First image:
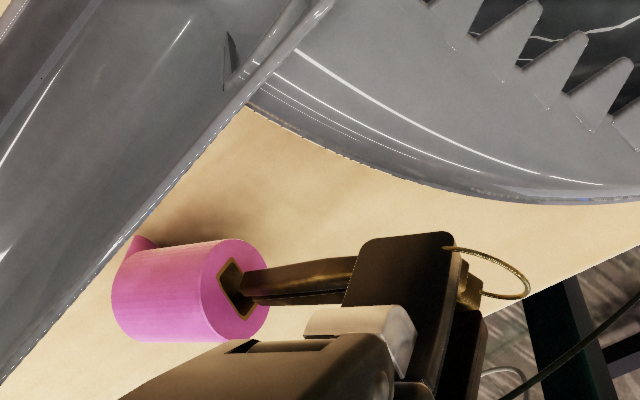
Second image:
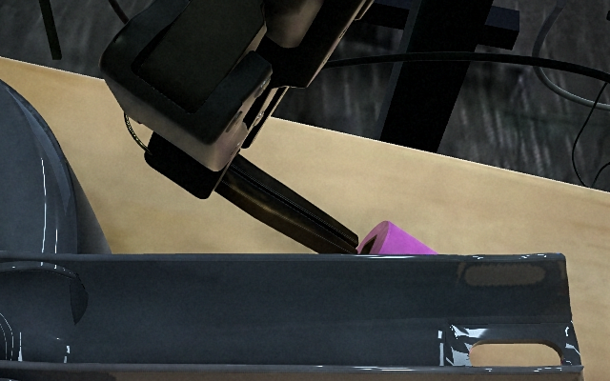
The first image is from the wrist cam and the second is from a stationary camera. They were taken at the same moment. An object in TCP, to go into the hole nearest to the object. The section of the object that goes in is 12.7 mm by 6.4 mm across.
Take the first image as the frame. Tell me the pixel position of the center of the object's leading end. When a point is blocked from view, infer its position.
(249, 288)
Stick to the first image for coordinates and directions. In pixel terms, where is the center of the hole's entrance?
(238, 289)
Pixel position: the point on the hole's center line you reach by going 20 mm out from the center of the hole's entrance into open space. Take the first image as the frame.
(293, 285)
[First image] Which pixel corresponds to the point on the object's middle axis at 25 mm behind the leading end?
(320, 284)
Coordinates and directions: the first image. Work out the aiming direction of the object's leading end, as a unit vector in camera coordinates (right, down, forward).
[-0.79, 0.12, 0.60]
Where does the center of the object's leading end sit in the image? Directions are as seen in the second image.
(354, 254)
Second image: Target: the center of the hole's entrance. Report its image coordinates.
(361, 260)
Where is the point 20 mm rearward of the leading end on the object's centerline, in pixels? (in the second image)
(299, 217)
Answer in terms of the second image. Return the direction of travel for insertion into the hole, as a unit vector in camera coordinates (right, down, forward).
[0.83, 0.54, 0.15]
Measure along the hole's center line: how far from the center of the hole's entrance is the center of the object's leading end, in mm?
2.1 mm
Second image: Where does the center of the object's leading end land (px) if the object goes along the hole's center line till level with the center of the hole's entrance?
(360, 258)
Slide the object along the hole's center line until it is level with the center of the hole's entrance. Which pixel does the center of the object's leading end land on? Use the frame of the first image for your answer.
(243, 288)
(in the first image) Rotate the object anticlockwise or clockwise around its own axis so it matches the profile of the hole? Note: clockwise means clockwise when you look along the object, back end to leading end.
Clockwise
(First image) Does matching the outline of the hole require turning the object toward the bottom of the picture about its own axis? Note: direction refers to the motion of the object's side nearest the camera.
No
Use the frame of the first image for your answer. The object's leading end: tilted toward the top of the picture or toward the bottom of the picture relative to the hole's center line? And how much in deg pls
1° up
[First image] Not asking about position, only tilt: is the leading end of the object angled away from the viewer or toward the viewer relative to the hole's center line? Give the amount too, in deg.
0°
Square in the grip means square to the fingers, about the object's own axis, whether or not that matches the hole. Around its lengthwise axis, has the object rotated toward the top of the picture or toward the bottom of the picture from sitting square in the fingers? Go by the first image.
Down
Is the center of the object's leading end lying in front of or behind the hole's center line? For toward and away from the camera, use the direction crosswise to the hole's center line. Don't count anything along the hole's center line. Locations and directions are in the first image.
Behind
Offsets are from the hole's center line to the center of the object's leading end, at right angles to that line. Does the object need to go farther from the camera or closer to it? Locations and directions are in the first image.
Closer to the camera, by 2.3 mm.
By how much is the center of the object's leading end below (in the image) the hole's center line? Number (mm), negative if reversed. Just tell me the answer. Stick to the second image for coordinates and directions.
-0.3
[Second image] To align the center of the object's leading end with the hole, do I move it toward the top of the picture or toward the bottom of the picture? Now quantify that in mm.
0.3 mm down
